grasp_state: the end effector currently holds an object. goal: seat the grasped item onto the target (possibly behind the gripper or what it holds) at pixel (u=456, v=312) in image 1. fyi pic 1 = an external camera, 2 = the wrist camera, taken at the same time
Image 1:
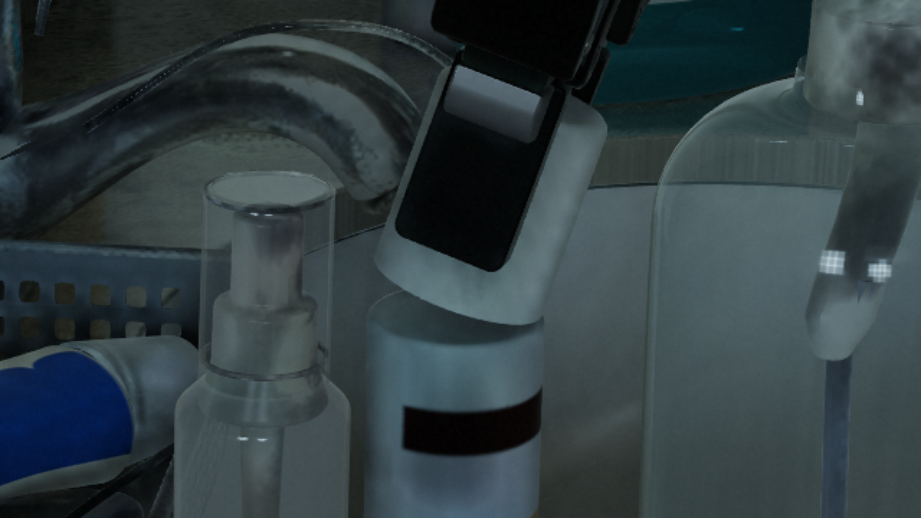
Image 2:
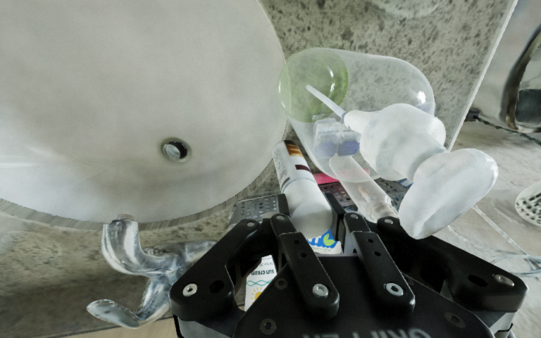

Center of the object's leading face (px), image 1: (458,286)
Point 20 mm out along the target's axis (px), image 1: (459,214)
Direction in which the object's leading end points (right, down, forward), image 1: [-0.32, 0.91, 0.28]
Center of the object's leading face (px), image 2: (301,196)
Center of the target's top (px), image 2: (300,192)
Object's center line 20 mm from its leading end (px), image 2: (305,207)
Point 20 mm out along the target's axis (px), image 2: (305,208)
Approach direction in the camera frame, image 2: [-0.11, -0.55, 0.83]
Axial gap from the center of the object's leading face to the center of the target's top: 5.4 mm
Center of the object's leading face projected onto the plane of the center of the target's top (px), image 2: (300,192)
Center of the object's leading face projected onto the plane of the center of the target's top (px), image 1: (457,312)
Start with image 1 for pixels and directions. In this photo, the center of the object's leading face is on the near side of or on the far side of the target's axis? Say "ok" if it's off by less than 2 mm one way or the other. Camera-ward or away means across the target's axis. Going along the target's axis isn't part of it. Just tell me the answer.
ok
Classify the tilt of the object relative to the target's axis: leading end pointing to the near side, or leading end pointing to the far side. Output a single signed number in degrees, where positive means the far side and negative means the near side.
-2
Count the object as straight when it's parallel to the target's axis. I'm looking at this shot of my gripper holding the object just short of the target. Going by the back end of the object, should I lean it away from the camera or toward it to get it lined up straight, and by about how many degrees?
Toward the camera, 2°
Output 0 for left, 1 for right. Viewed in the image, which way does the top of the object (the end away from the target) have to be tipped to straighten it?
0
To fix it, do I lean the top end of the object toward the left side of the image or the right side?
Left side
